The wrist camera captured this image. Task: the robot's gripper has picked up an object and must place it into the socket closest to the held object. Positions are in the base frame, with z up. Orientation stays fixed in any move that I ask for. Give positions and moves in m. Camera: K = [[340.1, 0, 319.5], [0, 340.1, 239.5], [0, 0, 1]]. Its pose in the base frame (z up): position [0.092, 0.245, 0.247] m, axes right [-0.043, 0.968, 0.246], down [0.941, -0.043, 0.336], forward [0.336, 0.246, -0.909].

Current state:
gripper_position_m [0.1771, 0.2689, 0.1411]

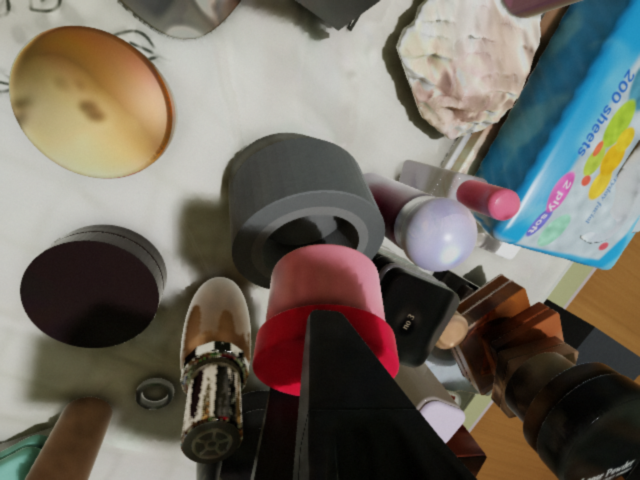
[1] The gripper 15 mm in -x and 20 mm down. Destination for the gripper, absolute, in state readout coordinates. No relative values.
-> [0.1621, 0.2689, 0.1211]
